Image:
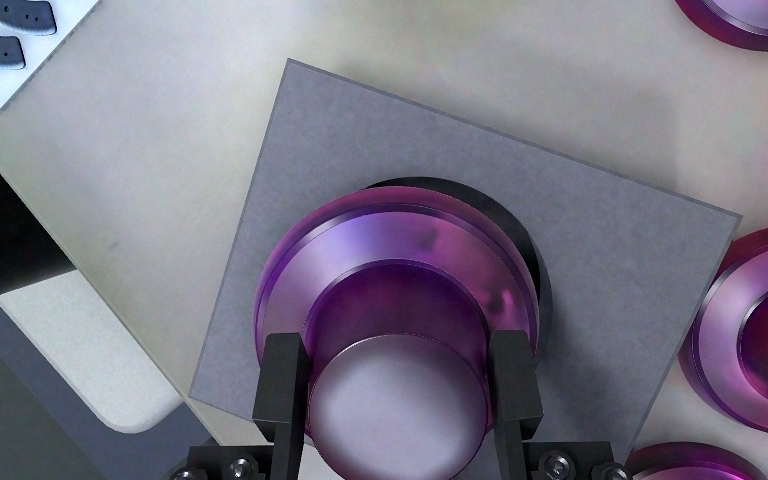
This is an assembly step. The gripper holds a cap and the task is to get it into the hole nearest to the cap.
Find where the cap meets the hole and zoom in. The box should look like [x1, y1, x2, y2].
[190, 30, 640, 480]
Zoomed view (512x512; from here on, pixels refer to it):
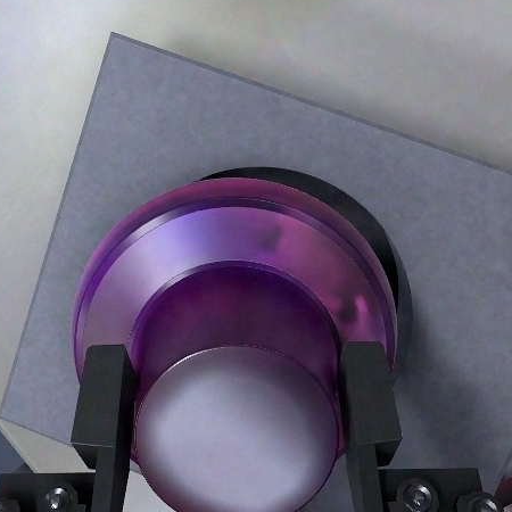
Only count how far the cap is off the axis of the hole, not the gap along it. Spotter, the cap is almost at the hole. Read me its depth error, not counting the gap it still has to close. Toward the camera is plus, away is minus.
-2 mm
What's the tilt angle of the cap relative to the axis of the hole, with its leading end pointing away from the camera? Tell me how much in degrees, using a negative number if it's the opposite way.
-2
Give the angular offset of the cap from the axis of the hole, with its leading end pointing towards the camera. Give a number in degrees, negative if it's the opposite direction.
2
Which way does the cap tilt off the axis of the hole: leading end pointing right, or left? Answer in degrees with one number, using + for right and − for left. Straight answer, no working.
-8
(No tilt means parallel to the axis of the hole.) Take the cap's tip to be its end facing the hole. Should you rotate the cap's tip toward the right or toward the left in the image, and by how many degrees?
Toward the right, 8°
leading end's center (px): [233, 339]
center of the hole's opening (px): [259, 316]
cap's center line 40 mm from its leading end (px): [235, 422]
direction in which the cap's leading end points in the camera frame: [0.01, -0.24, 0.97]
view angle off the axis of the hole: 17°
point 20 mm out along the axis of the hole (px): [252, 339]
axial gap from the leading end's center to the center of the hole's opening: 18 mm
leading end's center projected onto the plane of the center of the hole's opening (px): [241, 318]
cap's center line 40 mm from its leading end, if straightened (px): [208, 406]
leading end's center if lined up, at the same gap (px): [253, 337]
